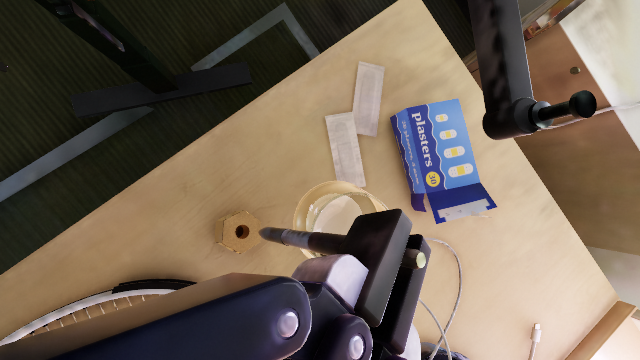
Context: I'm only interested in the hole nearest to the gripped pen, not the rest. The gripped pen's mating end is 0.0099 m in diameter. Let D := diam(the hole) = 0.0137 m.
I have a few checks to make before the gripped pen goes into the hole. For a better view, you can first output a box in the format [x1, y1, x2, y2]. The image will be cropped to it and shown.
[200, 180, 300, 280]
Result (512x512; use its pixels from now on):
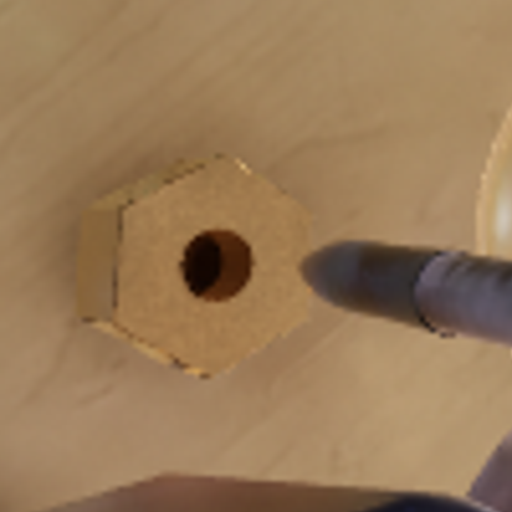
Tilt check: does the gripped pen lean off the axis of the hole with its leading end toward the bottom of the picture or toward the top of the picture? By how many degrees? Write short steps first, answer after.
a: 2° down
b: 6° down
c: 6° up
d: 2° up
Leading end at (302, 266)
50 mm back along its center line: (450, 292)
If it were straight, that would be at (436, 274)
The difference has a component of 18.1 px toward the bottom of the picture
At about 8.83 px/mm, that's 18.1 / 8.83 = 2.0 mm
Its rear end leans asin(2.0 / 50) = 2° that way, so its leading end points toward the top of the picture
Answer: d
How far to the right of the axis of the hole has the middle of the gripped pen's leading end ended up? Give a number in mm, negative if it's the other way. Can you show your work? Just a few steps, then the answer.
Leading end at (302, 266), hole at (217, 264)
Gap along the axis ≈ 63.3 mm
Pushed straight in, it lands at (197, 260)
Its miss has a component of 20.2 px left
Scale that way ≈ 5.36 px/mm
Offset = 20.2 / 5.36 = 3.8 mm
Answer: -3.8
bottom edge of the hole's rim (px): (215, 302)
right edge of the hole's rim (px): (254, 264)
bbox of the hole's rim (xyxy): [181, 228, 253, 301]
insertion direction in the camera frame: [-0.51, 0.15, 0.84]
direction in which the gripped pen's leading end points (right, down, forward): [-0.54, 0.11, 0.83]
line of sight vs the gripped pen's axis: 20°
